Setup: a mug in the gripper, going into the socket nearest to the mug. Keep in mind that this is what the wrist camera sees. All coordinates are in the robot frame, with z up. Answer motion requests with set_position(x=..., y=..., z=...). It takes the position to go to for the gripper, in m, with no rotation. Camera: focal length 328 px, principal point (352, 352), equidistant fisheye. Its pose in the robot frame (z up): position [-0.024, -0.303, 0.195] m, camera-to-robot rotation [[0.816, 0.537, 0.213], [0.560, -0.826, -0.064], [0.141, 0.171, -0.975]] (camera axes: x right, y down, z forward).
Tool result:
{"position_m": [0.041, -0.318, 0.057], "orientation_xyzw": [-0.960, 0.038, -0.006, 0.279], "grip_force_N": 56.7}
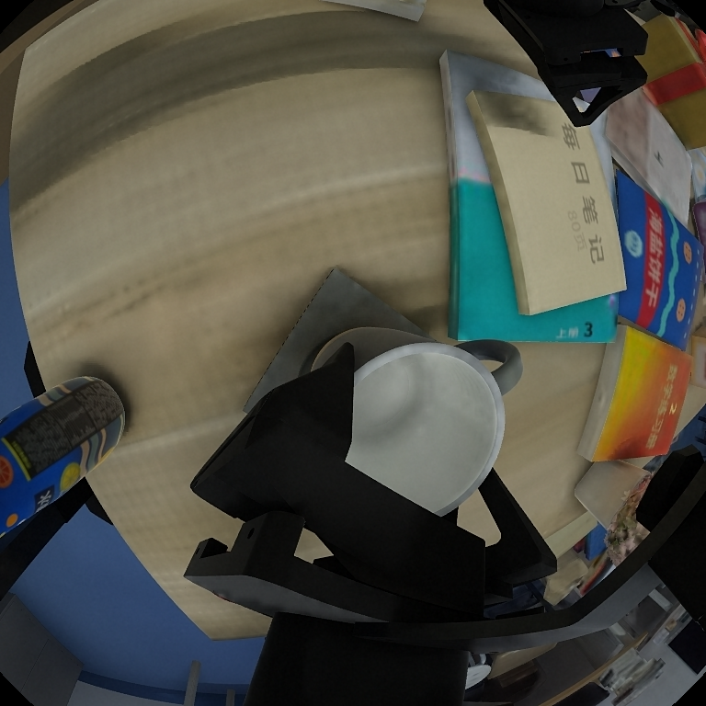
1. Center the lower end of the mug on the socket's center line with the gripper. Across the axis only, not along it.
set_position(x=0.039, y=-0.326, z=0.057)
